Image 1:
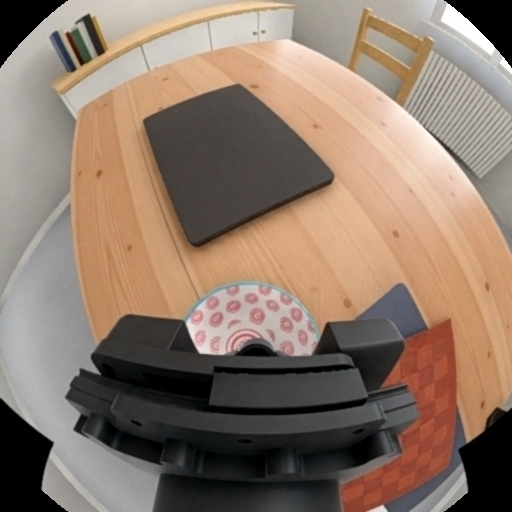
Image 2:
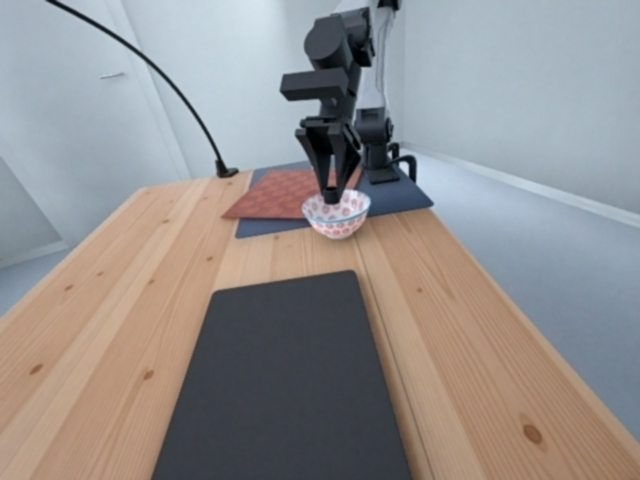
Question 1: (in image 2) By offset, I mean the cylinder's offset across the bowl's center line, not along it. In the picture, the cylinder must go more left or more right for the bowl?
More right
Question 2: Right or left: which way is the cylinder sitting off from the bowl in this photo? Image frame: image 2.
left
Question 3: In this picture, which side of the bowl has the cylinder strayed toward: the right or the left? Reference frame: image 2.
It has strayed toward the left.
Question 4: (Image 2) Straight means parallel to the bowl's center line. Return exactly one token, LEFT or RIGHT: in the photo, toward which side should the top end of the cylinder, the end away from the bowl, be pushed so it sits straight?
LEFT
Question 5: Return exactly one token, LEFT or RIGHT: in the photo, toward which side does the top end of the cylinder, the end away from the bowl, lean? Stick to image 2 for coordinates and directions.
RIGHT
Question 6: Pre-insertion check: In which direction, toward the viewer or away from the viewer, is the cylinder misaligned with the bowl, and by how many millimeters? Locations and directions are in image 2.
Away from the viewer, 3.5 mm
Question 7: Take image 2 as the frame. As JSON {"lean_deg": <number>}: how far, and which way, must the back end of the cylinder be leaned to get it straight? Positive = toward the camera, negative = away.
{"lean_deg": 6}
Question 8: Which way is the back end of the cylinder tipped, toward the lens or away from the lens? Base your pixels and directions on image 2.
Away from the lens
